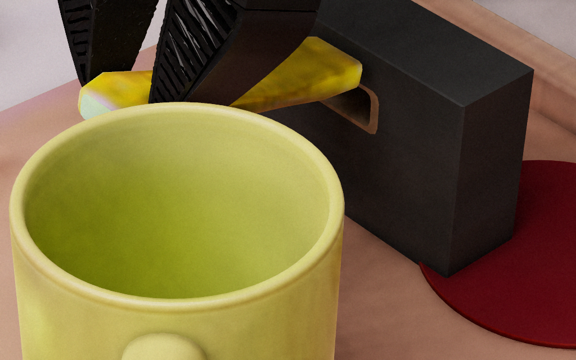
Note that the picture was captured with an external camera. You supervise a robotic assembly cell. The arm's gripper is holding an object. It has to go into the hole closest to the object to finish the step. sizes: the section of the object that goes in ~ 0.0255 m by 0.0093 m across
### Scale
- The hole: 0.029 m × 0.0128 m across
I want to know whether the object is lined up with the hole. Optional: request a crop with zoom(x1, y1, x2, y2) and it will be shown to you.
zoom(120, 0, 470, 350)
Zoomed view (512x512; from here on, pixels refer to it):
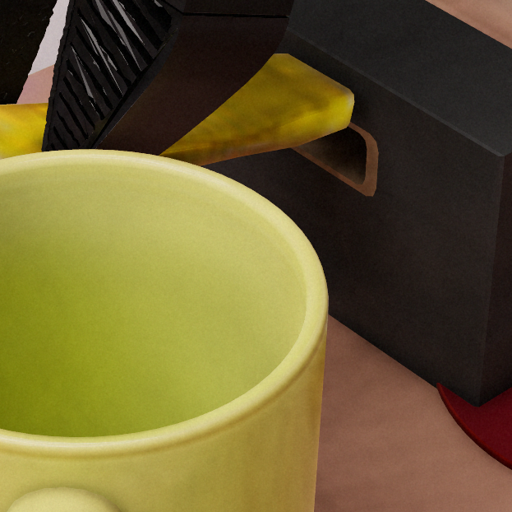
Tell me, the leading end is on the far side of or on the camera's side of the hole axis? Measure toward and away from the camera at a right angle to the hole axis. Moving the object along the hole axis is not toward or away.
camera's side
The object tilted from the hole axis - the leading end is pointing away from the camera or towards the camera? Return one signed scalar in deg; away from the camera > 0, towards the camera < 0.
+11
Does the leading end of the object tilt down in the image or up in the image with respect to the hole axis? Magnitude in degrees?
10° down
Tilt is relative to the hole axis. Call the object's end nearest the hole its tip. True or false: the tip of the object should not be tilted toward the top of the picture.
False
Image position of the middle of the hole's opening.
[318, 133]
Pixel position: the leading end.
[317, 89]
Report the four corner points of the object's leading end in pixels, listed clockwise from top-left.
[284, 48], [360, 92], [351, 131], [275, 87]
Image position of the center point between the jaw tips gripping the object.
[16, 175]
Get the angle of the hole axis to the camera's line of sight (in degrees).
54
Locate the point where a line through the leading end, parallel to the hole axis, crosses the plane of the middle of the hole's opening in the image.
[329, 83]
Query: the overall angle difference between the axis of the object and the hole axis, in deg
15
